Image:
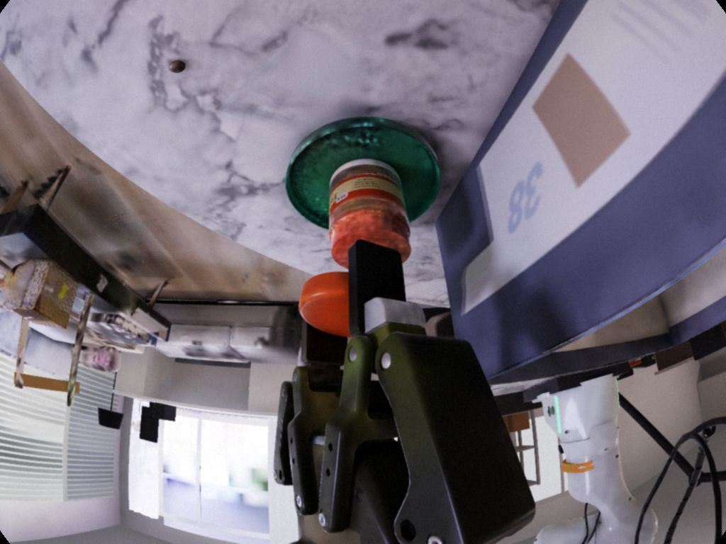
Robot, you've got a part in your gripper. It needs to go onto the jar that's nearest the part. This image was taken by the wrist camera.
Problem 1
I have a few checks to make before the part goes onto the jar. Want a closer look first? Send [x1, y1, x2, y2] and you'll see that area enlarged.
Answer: [240, 160, 470, 390]
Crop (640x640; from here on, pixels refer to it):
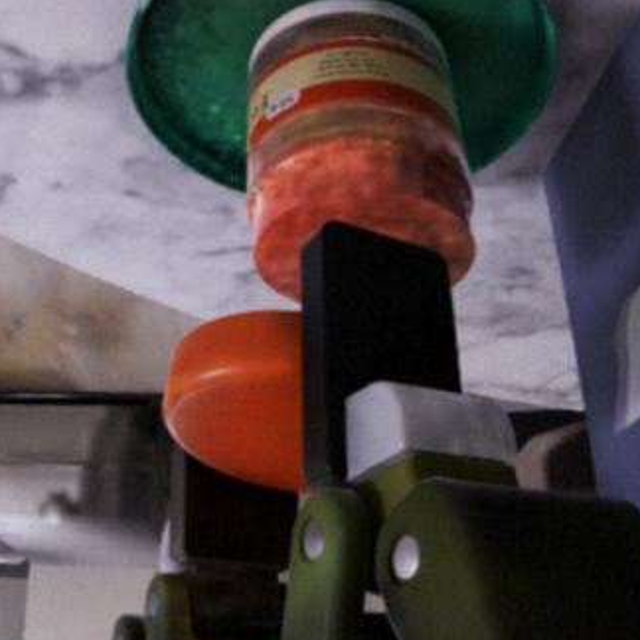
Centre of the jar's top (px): (365, 259)
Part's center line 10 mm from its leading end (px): (297, 442)
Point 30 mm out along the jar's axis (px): (373, 416)
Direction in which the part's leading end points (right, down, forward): [0.10, -0.82, 0.56]
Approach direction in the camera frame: [-0.03, -0.87, 0.49]
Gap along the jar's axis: 25.8 mm
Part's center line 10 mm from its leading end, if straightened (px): (306, 444)
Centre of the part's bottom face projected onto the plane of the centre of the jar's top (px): (304, 250)
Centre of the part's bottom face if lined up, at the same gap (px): (372, 392)
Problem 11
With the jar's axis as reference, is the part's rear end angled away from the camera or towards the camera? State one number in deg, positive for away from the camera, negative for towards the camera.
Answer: -5
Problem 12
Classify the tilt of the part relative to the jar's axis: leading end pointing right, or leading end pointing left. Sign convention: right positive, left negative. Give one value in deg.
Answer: 7
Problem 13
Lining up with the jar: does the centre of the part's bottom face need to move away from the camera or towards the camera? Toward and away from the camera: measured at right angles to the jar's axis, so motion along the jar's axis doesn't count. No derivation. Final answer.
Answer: Away
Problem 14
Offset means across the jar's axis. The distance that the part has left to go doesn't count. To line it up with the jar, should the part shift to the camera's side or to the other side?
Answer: the other side
